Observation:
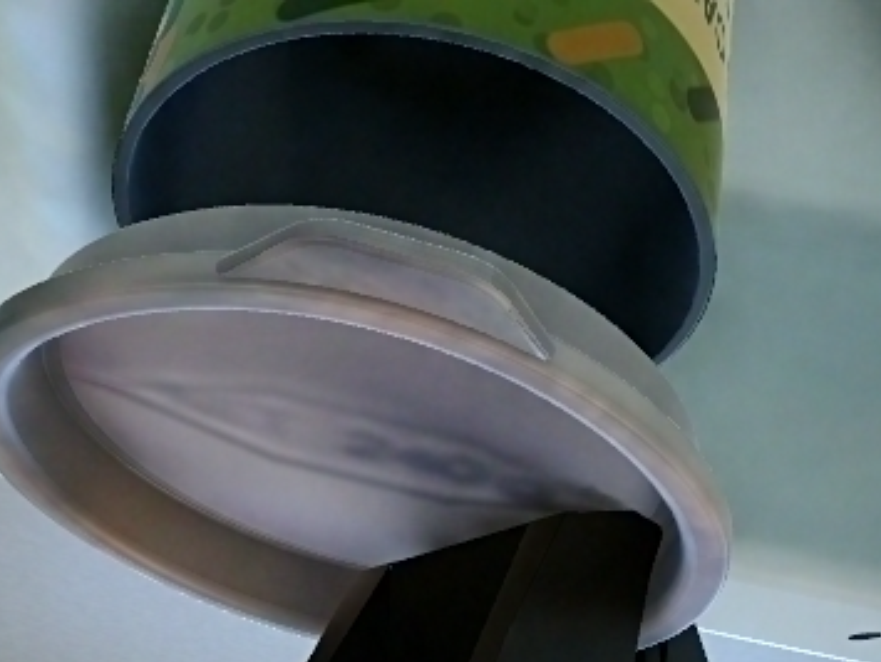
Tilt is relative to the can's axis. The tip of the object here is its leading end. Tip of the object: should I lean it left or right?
Left.
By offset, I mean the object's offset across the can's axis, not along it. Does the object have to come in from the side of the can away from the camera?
No
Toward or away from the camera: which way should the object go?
Away from the camera
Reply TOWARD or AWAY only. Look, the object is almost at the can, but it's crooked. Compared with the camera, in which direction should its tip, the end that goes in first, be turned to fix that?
AWAY
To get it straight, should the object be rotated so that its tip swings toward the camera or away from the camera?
Away from the camera
